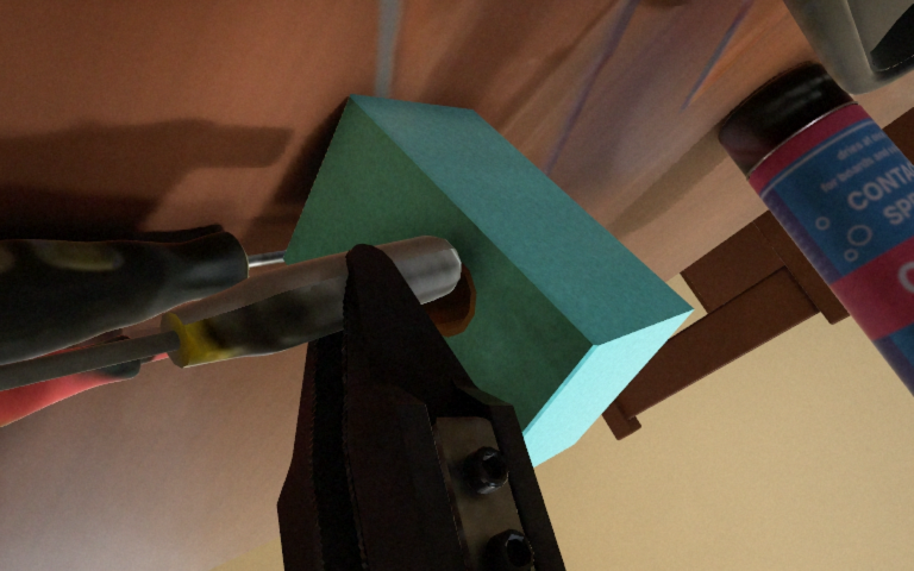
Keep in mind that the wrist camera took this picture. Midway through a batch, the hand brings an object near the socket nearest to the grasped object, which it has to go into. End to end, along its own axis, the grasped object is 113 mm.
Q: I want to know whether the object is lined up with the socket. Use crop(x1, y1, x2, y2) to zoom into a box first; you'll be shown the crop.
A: crop(200, 0, 550, 350)
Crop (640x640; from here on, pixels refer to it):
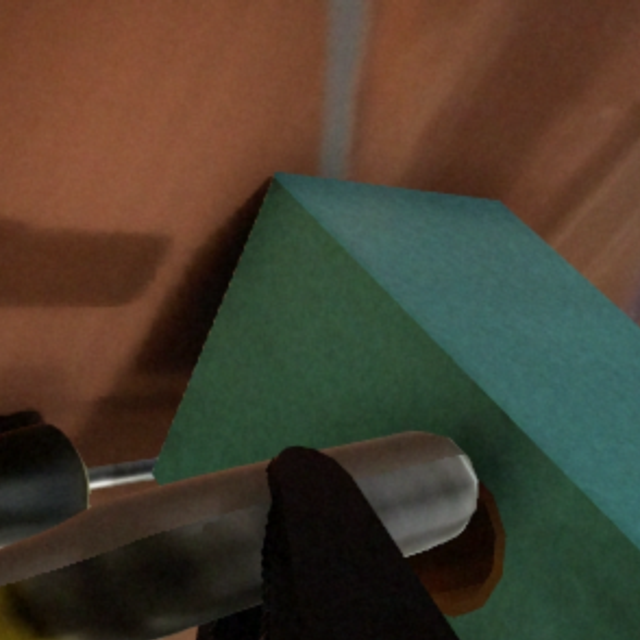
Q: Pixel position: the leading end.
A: (445, 483)
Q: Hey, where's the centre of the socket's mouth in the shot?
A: (444, 539)
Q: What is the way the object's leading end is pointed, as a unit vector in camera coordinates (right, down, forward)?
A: [0.62, -0.19, 0.76]
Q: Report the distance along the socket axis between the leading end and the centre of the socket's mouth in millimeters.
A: 5.0 mm
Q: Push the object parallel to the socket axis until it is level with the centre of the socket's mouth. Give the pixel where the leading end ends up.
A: (475, 479)
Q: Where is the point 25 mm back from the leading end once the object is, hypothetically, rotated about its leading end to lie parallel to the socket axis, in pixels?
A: (263, 509)
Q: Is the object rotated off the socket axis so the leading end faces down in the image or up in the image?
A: Up
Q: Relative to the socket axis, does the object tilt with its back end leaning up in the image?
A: No
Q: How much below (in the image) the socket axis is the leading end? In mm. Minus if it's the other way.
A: -6.1
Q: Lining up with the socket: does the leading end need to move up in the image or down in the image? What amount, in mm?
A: 6.1 mm down
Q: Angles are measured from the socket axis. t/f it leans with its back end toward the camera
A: true
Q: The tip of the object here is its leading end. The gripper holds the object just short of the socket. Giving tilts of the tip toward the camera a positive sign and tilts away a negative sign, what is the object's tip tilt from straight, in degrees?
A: -1.6°
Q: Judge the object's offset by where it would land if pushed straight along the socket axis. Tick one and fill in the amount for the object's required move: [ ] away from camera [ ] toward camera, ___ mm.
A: Away from camera, 6.1 mm
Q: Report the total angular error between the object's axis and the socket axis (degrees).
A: 4.7
